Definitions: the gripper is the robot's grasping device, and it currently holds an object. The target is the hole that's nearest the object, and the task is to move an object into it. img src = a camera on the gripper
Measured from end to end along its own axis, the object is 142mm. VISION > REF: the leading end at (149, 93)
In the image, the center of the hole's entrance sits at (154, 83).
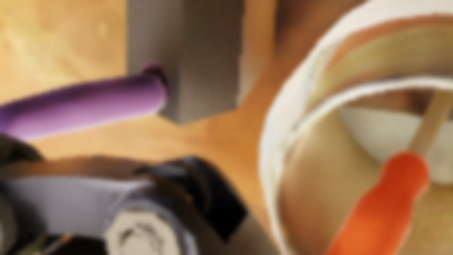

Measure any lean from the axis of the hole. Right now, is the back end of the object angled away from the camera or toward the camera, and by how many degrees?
Toward the camera, 17 degrees
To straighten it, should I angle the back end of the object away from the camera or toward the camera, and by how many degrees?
Away from the camera, 17 degrees
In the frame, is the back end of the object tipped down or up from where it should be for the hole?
up
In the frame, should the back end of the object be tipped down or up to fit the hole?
down
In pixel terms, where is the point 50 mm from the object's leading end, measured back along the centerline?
(32, 114)
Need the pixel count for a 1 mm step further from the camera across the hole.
1.9
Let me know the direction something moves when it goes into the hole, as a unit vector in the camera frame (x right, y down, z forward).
[0.84, -0.18, 0.51]
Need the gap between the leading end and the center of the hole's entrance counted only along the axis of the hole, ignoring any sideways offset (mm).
2.9 mm
